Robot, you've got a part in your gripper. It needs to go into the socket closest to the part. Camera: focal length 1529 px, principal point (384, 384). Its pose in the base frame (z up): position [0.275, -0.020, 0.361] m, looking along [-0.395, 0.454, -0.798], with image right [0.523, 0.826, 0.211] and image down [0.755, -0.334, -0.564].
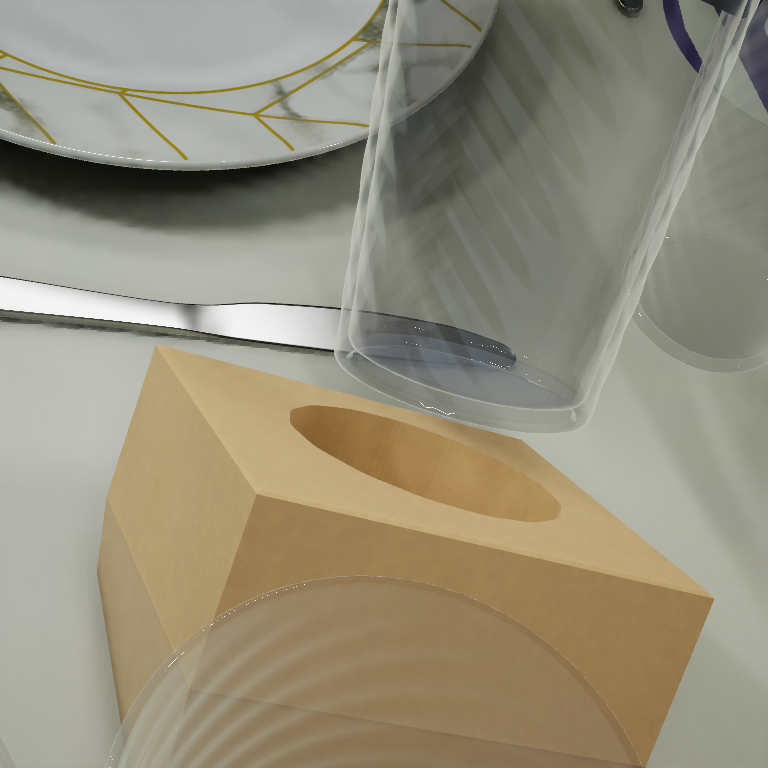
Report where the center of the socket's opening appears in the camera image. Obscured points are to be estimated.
(425, 460)
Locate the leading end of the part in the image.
(461, 387)
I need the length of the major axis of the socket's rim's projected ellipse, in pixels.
288 px
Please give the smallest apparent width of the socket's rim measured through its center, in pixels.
64 px
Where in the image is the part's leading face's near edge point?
(450, 420)
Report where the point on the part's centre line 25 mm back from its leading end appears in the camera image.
(491, 277)
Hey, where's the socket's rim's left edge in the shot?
(290, 411)
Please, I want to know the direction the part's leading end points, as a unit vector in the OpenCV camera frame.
[-0.24, 0.94, 0.25]
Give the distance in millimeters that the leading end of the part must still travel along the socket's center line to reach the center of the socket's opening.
18.7 mm
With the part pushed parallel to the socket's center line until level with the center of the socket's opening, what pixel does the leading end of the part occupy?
(432, 466)
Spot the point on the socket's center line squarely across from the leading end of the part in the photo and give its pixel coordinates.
(454, 382)
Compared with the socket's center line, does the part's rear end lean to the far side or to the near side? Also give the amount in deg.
Near side, 4°
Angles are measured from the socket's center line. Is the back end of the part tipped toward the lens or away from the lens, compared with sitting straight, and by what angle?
Toward the lens, 4°
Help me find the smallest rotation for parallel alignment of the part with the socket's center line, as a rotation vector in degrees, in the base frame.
[-5, 0, -3]
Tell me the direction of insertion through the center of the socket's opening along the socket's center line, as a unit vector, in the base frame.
[0.45, -0.50, -0.74]
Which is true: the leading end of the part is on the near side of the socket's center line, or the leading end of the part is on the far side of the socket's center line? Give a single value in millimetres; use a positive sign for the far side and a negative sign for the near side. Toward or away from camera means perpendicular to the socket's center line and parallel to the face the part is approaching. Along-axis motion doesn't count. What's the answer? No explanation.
-3.1
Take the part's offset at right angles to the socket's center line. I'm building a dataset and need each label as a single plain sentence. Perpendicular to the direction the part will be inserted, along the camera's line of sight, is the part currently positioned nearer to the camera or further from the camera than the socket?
It is positioned nearer to the camera.
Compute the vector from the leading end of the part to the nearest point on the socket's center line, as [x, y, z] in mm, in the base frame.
[-2.7, 0.7, -2.2]
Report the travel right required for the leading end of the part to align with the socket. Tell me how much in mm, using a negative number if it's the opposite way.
-1.7
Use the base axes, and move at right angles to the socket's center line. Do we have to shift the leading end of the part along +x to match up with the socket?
No
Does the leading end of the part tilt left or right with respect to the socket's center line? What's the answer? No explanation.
Right
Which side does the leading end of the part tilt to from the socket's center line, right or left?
Right
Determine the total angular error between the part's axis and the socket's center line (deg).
6°
